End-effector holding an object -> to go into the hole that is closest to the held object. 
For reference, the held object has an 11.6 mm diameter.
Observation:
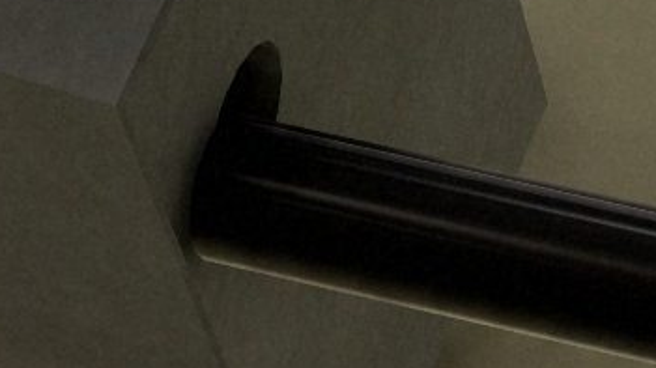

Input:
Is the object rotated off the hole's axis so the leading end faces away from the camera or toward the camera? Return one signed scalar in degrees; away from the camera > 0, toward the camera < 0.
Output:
2

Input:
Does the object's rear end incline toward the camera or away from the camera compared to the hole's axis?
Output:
toward

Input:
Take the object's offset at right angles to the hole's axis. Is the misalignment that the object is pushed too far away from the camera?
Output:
No

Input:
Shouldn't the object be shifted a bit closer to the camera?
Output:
No

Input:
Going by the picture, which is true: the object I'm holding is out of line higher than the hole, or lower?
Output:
lower
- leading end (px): [220, 186]
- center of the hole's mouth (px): [245, 126]
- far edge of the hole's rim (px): [272, 135]
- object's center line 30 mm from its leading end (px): [584, 268]
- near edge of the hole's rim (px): [217, 117]
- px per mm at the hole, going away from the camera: 4.1
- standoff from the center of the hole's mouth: 0.9 mm
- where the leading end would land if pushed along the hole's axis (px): [210, 183]
